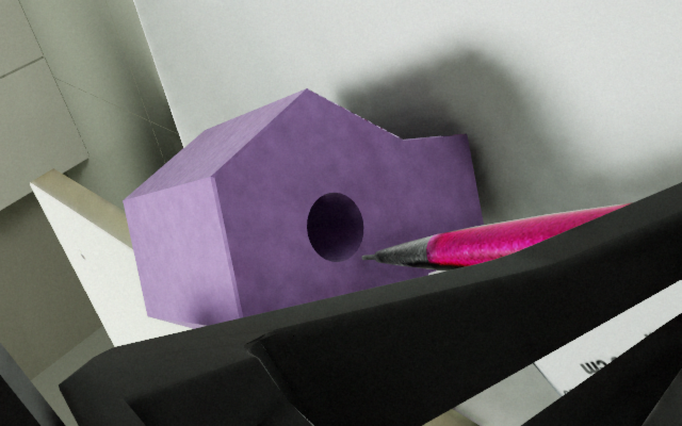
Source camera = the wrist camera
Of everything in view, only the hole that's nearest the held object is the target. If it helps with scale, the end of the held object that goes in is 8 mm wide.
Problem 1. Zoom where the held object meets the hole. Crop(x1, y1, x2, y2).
crop(290, 110, 540, 360)
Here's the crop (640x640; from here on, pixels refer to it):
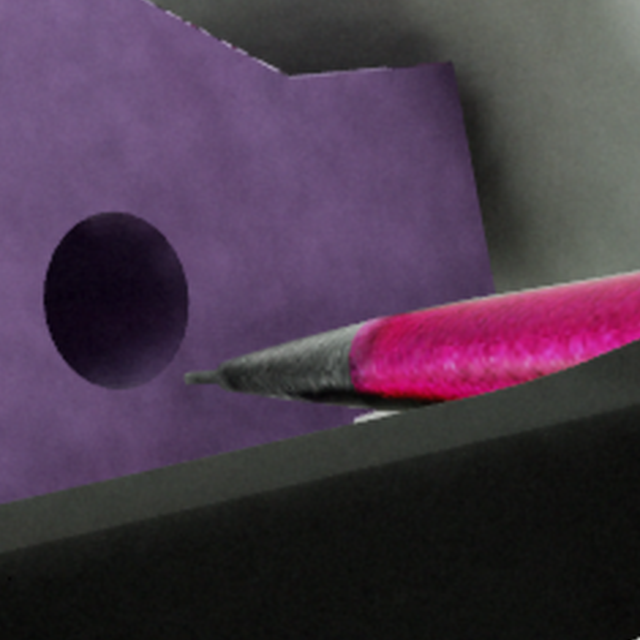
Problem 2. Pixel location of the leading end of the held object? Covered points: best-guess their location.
[188, 378]
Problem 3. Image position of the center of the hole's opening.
[118, 300]
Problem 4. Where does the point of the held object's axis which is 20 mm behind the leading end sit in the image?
[373, 365]
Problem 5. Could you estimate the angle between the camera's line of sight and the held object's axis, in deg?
39°
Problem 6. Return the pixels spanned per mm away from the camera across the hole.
10.7
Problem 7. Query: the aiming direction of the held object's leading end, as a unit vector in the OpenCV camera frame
[-0.60, 0.10, 0.79]
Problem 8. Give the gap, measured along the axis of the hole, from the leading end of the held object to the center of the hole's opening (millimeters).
0.8 mm
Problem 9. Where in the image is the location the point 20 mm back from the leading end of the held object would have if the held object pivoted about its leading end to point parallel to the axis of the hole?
[368, 373]
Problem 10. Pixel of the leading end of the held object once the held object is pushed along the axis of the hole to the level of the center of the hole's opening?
[182, 378]
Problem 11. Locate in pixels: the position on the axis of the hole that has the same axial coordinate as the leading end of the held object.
[124, 299]
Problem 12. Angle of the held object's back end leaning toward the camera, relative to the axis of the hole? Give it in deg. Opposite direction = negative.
-1
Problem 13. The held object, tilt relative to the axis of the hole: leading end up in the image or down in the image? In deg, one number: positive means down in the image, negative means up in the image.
1
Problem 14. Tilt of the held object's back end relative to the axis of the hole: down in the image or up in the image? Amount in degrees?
Up, 1°
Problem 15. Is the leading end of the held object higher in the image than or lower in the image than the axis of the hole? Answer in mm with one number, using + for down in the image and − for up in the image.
6.3
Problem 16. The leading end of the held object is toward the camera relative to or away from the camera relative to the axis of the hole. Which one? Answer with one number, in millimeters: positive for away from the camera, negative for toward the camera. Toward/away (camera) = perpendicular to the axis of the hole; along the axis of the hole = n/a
5.6
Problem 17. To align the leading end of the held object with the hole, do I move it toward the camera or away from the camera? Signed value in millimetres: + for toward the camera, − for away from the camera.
5.6
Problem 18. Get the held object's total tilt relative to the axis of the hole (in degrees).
2°
